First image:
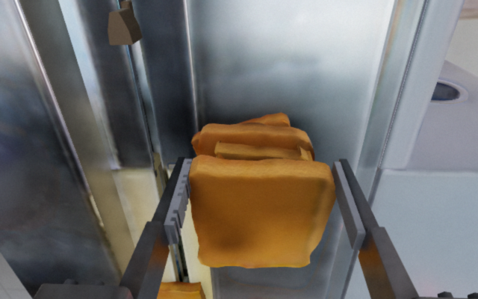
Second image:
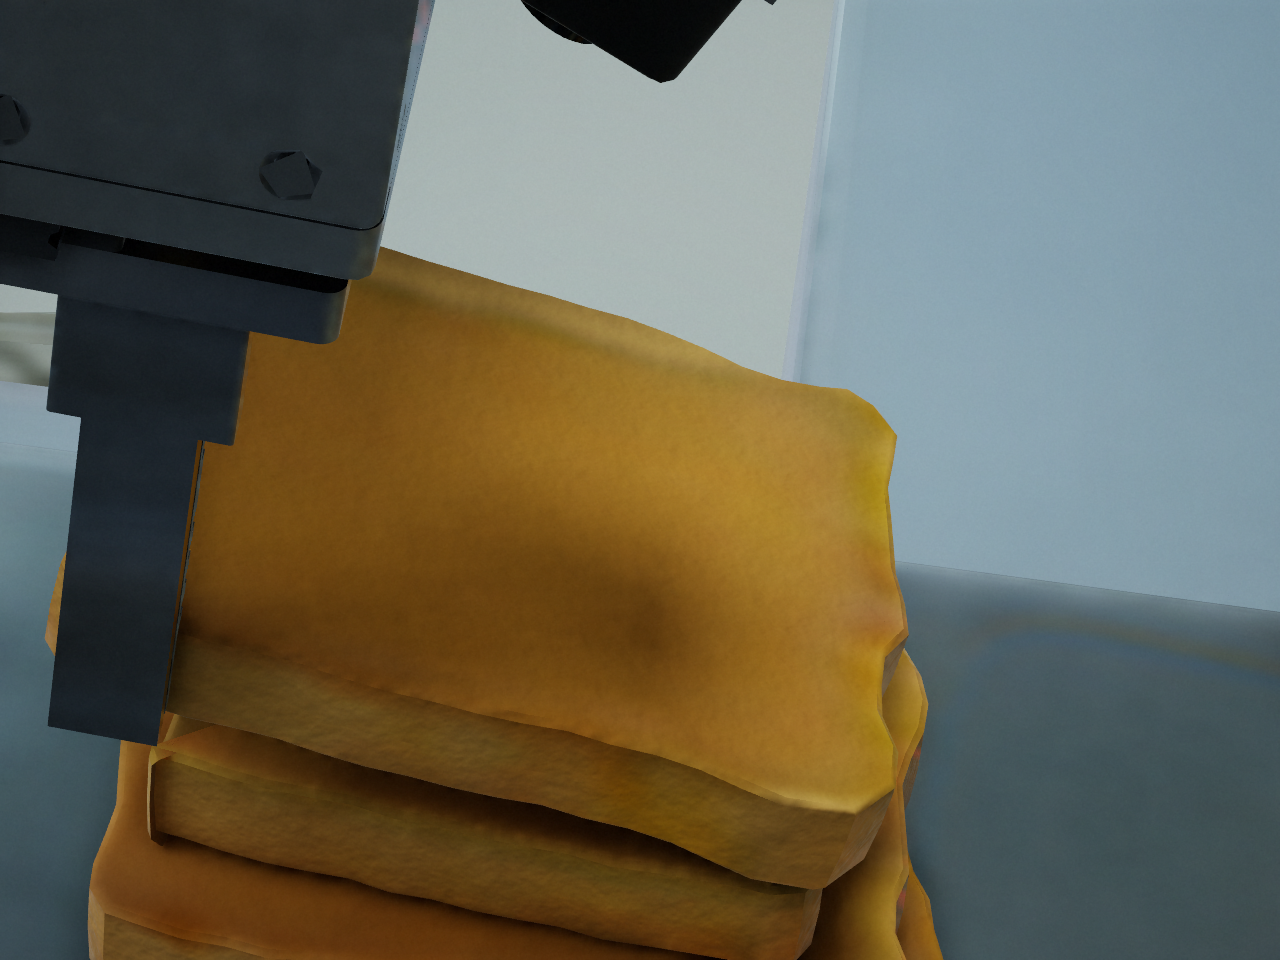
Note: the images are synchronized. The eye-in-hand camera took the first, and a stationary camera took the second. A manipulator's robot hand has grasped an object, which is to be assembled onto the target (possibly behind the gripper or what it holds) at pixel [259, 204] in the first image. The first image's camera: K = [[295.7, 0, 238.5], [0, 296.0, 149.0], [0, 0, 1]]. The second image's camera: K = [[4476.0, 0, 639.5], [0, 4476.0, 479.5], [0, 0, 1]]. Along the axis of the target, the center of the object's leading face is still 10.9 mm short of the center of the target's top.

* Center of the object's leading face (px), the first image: (257,211)
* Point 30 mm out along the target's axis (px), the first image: (260,240)
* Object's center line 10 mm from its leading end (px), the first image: (257,225)
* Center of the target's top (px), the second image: (525,646)
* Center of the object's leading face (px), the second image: (498,579)
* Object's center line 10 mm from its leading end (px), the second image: (519,515)
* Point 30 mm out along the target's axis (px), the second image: (545,447)
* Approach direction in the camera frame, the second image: [-0.09, 0.77, 0.64]
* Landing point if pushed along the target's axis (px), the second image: (491,650)
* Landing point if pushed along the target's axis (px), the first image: (257,199)

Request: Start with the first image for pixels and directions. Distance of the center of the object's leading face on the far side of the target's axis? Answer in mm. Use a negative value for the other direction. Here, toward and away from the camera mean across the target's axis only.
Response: -3.8

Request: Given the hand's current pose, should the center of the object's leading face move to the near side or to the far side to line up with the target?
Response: Far side

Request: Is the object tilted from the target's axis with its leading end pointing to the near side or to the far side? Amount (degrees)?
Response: Near side, 9°

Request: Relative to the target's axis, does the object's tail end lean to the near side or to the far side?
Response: Far side

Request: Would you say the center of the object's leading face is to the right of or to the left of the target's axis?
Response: Left

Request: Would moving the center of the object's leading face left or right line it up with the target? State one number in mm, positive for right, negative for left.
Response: 1.3

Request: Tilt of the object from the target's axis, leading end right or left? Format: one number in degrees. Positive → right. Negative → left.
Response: 0

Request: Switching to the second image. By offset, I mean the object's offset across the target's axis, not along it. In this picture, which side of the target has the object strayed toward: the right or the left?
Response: It has strayed toward the left.
